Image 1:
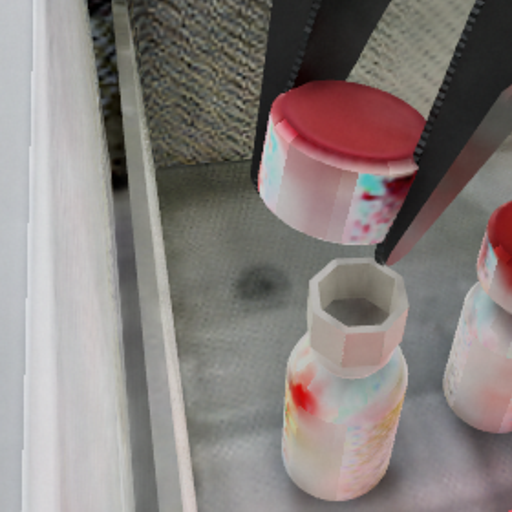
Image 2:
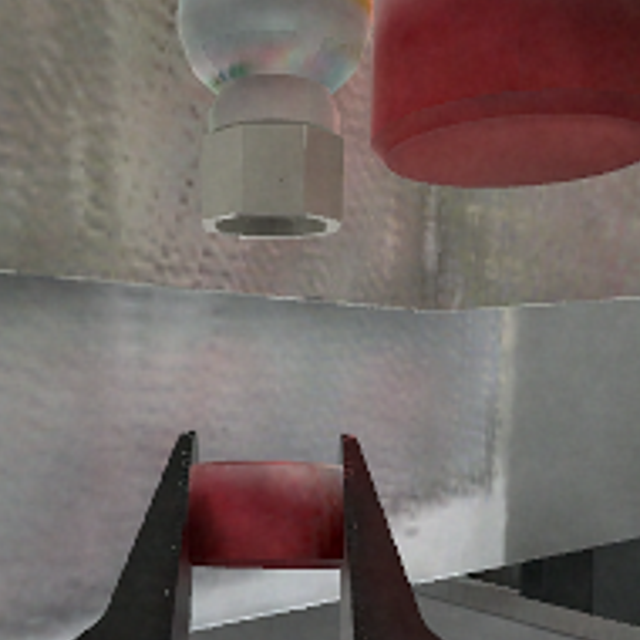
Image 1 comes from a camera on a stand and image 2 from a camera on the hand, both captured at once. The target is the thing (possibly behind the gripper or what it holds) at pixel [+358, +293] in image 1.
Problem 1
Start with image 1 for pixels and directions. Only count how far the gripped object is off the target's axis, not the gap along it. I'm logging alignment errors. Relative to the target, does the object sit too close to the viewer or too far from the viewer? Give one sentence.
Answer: It sits too close to the viewer.
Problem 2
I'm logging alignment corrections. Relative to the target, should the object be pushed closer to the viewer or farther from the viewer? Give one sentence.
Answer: It should be pushed farther from the viewer.
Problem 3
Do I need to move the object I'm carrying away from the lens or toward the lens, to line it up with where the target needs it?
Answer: I need to move it away from the lens.
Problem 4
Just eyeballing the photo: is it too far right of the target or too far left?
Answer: It's too far left.
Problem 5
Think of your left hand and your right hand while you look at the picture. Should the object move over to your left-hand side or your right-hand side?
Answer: It should move over to the right-hand side.
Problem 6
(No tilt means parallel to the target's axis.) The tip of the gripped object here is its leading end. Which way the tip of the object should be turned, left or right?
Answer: It should be turned to the right.
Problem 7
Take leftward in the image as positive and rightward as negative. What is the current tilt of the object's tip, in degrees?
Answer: 6°
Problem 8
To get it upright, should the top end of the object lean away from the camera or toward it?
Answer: toward
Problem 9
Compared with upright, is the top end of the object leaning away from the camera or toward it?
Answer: away
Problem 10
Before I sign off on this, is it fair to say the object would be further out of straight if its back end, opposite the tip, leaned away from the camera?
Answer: Yes
